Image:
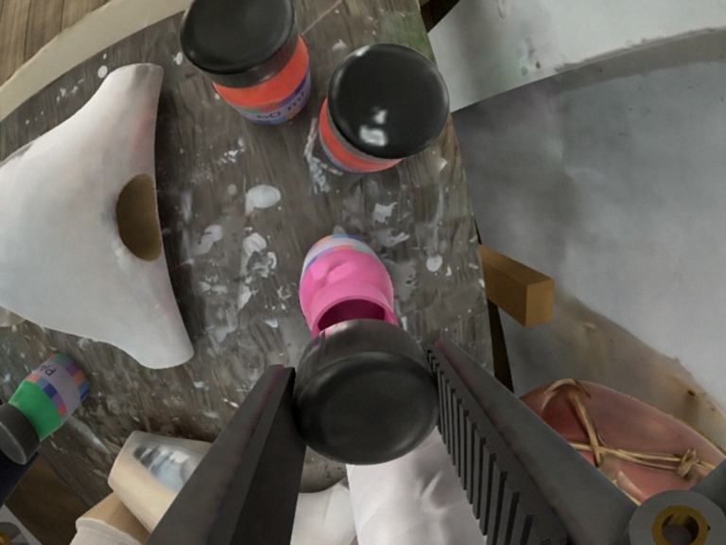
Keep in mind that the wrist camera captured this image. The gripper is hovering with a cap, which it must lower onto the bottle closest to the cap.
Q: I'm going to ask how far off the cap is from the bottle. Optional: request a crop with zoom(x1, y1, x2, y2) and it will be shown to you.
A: zoom(250, 250, 450, 450)
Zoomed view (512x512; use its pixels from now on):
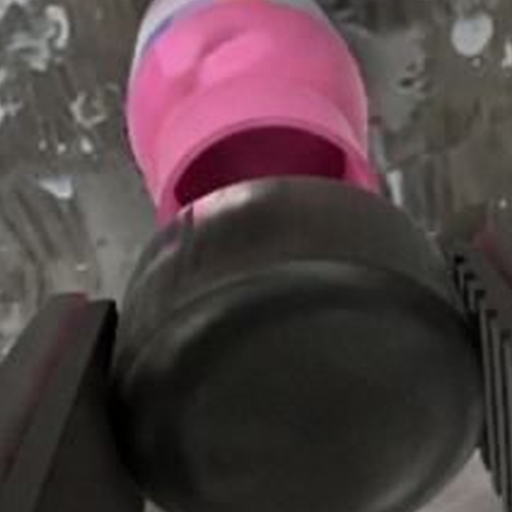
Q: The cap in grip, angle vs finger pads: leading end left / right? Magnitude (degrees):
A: 0.3° left
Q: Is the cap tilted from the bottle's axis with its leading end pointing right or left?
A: Right
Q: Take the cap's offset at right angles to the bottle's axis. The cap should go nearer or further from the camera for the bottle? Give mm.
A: Nearer, 3.0 mm.
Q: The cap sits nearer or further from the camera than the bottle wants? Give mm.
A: Further, 3.0 mm.
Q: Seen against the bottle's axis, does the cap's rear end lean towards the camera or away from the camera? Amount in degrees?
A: 0.2° away
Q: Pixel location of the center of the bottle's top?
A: [270, 222]
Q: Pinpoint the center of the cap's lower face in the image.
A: [289, 325]
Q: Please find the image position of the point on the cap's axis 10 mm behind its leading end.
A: [295, 382]
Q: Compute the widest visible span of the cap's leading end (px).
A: 333
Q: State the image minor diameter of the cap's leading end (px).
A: 273
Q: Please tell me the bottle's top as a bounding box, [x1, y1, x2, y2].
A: [158, 117, 380, 316]
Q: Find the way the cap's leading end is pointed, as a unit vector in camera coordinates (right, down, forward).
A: [-0.07, -0.28, 0.96]
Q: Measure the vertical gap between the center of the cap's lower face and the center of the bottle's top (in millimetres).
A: 18.5
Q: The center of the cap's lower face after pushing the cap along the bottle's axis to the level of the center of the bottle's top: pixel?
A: [271, 244]
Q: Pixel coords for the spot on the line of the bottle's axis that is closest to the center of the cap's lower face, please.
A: [288, 300]
